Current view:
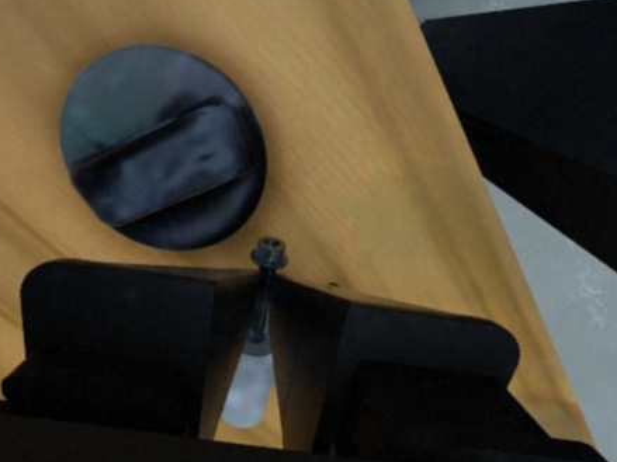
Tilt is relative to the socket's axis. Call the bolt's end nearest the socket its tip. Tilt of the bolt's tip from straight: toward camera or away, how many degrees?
Toward, 4°
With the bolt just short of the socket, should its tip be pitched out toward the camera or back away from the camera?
Back away from the camera
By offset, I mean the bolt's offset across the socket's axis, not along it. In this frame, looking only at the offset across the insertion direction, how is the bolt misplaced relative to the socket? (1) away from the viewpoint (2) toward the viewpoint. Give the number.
1
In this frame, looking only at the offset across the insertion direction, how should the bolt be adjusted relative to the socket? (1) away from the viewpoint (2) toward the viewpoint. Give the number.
2
